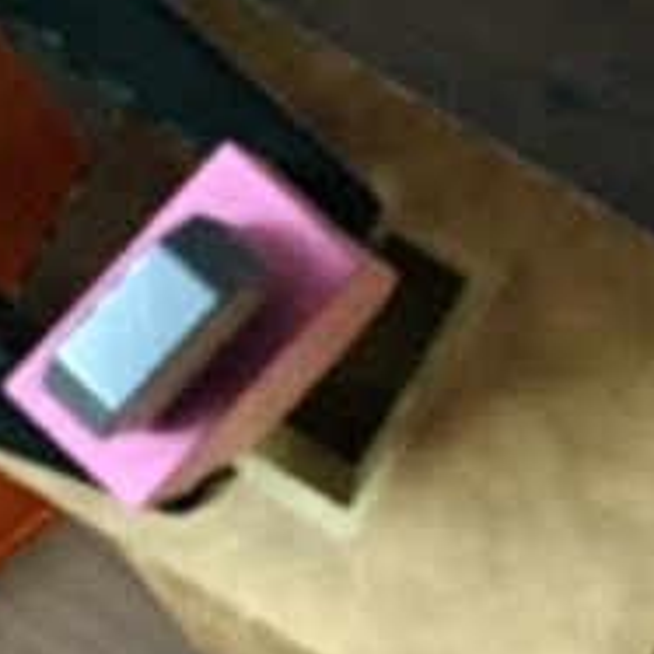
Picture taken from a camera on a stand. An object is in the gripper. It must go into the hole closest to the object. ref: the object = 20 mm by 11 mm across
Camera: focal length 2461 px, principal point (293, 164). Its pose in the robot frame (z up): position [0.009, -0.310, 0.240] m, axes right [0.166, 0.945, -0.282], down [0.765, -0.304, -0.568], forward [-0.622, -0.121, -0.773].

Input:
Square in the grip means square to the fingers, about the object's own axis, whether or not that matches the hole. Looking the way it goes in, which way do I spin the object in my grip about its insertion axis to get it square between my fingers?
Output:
Counterclockwise
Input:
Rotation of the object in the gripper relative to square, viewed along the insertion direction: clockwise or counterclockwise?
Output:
Clockwise
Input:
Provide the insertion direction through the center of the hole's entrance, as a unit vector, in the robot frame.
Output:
[-0.63, -0.06, -0.77]
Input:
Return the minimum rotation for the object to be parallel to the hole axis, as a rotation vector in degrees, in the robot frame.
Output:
[-1, 6, 0]
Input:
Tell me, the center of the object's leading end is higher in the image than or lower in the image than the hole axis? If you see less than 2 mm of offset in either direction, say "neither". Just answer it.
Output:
higher
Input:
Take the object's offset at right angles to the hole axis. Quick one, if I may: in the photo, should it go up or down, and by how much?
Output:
Down, 3 mm
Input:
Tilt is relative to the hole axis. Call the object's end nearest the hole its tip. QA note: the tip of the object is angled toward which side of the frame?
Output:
Right
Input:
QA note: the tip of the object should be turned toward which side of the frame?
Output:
Left
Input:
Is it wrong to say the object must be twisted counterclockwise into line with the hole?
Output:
No
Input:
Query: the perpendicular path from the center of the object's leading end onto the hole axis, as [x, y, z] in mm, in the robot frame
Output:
[3.8, 4.8, -3.5]
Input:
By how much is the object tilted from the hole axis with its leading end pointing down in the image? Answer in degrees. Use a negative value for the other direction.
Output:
5.6
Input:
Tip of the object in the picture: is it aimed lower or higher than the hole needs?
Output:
lower
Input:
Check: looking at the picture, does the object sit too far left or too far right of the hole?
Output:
Too far left
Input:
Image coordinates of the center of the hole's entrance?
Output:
(350, 361)
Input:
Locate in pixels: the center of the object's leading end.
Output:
(266, 328)
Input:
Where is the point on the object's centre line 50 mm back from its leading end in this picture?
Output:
(163, 326)
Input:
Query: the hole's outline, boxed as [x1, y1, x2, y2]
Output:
[218, 208, 484, 512]
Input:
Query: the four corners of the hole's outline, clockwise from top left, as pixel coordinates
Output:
(352, 208), (484, 286), (349, 512), (218, 435)
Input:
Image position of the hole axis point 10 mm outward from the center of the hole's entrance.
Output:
(346, 375)
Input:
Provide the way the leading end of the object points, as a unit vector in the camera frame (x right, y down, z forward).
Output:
[0.10, 0.07, 0.99]
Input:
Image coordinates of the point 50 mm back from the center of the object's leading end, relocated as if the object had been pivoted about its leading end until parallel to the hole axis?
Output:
(207, 414)
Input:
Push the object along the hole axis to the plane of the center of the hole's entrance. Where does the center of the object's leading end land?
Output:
(273, 318)
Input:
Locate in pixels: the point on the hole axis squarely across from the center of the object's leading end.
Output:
(347, 373)
